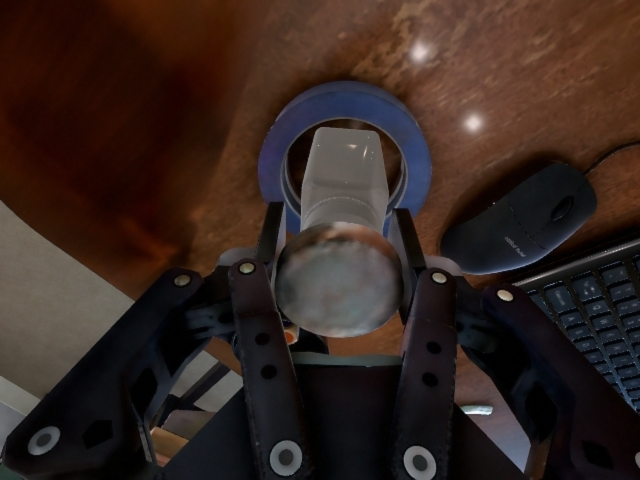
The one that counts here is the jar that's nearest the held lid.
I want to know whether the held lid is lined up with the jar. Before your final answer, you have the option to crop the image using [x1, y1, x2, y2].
[240, 170, 470, 400]
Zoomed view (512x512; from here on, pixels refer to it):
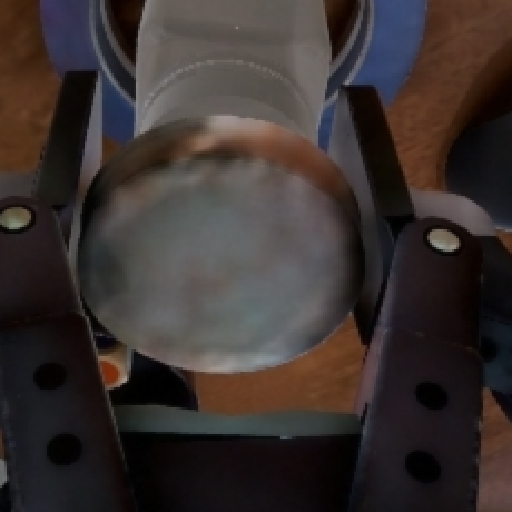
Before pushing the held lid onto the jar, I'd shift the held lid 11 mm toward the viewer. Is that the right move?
No. That move goes the wrong way. Shift the held lid 11 mm away from the viewer. Then slide it straight on.
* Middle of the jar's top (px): [224, 173]
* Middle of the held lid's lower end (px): [219, 232]
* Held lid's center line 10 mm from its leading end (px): [218, 274]
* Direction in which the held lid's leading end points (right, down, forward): [0.06, -0.56, 0.83]
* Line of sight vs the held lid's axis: 39 degrees
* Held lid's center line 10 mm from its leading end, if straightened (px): [217, 274]
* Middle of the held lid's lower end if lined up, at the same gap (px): [219, 283]
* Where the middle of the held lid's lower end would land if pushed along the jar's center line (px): [224, 126]
